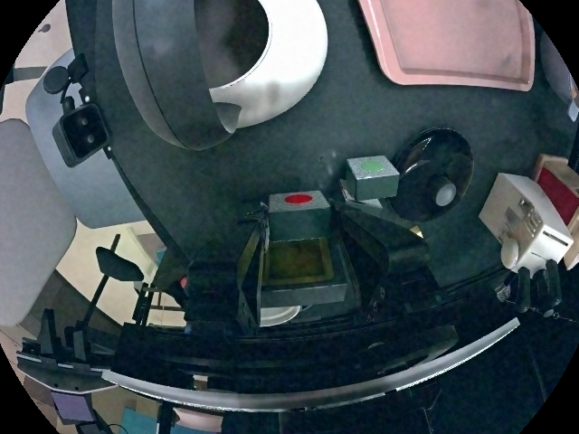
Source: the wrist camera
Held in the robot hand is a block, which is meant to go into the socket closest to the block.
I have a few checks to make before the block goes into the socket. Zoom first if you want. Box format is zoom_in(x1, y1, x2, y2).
zoom_in(230, 150, 380, 300)
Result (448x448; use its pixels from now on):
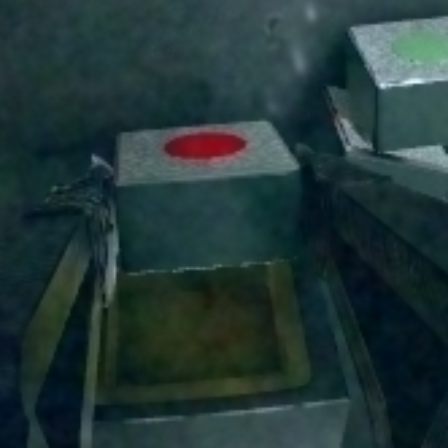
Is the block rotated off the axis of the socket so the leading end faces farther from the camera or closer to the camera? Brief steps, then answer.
Leading end at (205, 236)
20 mm back along its center line: (201, 153)
If it were straight, that would be at (199, 167)
The difference has a component of 17.8 px farther from the camera
At about 2.71 px/mm, that's 17.8 / 2.71 = 6.6 mm
Its tail end leans asin(6.6 / 20) = 19° that way, so its leading end points closer to the camera
Answer: closer
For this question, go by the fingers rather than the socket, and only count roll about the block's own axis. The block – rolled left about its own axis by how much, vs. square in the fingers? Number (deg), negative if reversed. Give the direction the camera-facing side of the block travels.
-1
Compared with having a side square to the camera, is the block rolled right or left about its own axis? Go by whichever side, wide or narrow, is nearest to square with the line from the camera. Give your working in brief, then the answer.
Across its leading end, its midline runs from (122, 242) to (286, 230)
Square to the camera, that would run from (123, 240) to (287, 232)
So it's rolled about 5° right
Answer: right
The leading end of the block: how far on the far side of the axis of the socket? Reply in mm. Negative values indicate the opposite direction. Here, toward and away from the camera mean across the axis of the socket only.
11.1
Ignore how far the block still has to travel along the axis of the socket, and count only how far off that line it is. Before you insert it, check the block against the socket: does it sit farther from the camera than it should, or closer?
Farther
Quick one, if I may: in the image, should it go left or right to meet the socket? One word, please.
left
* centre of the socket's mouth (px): (193, 313)
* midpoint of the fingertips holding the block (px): (200, 171)
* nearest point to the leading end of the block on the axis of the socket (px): (189, 273)
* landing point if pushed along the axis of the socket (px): (209, 277)
